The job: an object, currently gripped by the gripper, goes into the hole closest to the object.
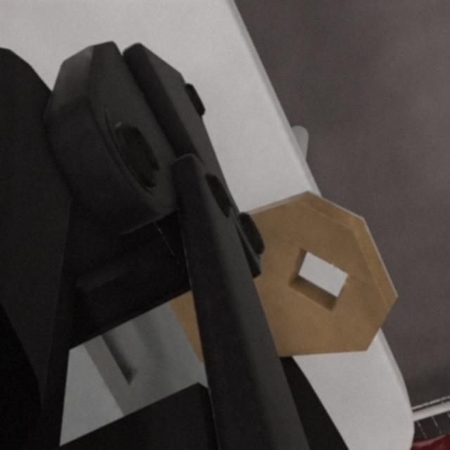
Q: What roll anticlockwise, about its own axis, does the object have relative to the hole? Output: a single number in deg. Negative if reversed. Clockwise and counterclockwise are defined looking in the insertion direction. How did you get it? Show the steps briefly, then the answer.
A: Across its leading end, its midline runs from [147, 245] to [205, 356]
Matched to the hole, that would run from [145, 247] to [207, 355]
So it's rolled about 2° clockwise
=> -2
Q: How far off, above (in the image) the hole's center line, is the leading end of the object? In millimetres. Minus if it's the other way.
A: -1.1
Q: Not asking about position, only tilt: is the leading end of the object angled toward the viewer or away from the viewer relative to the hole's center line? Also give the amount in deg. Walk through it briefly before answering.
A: If it were straight, the object would be seen about 65° from end-on
It's seen about 41° from end-on
Its tail end leans 65 - 41 = 24° toward the viewer, so its leading end points away from the viewer
=> away, 24°
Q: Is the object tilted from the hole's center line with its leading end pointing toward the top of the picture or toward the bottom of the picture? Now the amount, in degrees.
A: up, 5°
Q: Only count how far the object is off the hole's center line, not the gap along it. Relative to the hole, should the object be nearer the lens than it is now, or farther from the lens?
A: Nearer
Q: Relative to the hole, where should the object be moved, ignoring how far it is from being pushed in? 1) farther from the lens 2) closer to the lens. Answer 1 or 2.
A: 2
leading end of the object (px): [177, 302]
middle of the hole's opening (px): [103, 324]
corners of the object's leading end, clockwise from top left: [140, 250], [154, 241], [211, 350], [199, 363]
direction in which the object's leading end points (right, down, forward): [-0.71, 0.23, 0.66]
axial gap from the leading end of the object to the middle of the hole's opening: 21.3 mm
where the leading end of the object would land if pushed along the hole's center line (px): [114, 324]
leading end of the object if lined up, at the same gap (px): [168, 301]
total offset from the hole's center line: 5.2 mm
